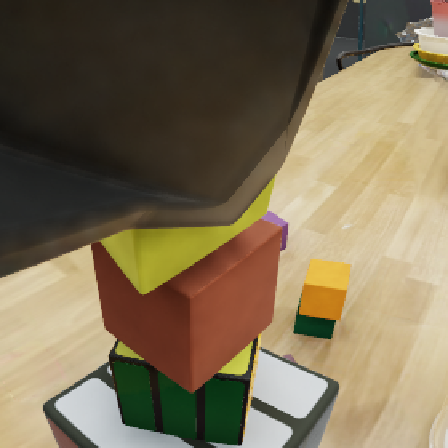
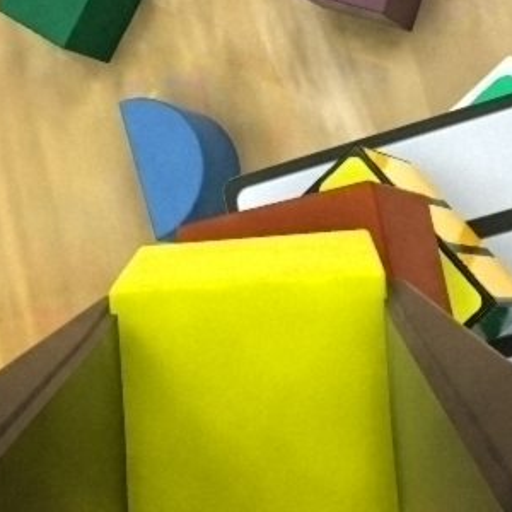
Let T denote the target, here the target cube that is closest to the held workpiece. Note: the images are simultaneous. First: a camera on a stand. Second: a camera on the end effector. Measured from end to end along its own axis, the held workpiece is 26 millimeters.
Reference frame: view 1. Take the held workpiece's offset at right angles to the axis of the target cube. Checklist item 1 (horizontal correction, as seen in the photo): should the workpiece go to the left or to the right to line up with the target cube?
Right
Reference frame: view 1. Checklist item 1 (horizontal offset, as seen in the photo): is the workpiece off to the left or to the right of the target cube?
Left
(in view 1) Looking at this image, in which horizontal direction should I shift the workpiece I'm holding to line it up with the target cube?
To the right.
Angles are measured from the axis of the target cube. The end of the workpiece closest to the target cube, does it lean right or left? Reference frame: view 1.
It leans left.
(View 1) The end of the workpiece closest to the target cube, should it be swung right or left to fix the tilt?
It should be swung right.
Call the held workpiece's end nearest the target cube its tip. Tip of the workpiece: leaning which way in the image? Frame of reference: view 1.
Left
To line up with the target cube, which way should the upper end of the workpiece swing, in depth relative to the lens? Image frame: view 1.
Away from the lens
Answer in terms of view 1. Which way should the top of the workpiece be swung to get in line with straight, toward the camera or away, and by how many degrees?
Away from the camera, 23°
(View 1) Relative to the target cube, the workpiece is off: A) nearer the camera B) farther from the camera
A
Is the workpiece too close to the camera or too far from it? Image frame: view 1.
Too close
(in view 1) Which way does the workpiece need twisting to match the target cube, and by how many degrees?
Counterclockwise, 9°
